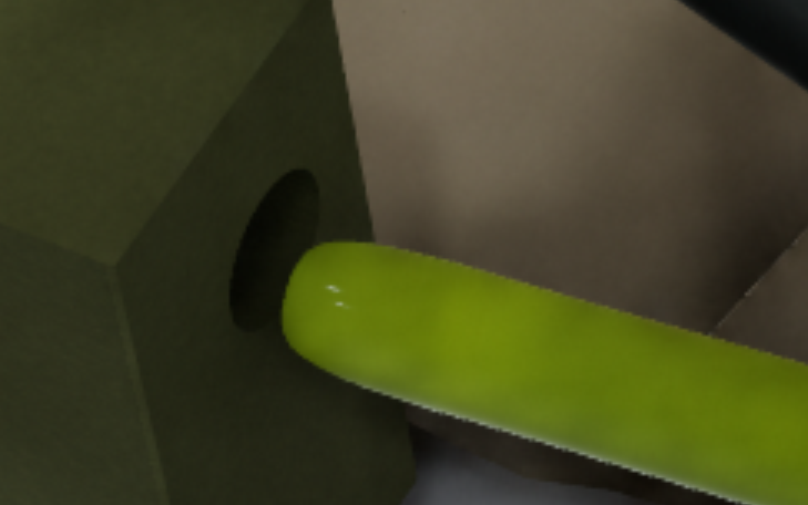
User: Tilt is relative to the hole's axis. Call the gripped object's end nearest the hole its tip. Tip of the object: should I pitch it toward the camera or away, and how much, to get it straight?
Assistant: Away, 2°
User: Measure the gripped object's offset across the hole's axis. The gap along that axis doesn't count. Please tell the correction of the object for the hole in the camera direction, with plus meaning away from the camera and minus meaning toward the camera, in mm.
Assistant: -4.1 mm
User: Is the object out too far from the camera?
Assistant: Yes
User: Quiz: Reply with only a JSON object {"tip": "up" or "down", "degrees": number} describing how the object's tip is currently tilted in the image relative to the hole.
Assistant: {"tip": "down", "degrees": 5}
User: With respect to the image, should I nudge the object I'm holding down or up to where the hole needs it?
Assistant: up
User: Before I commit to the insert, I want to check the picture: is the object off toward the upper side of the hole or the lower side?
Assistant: It's off toward the lower side in the picture.
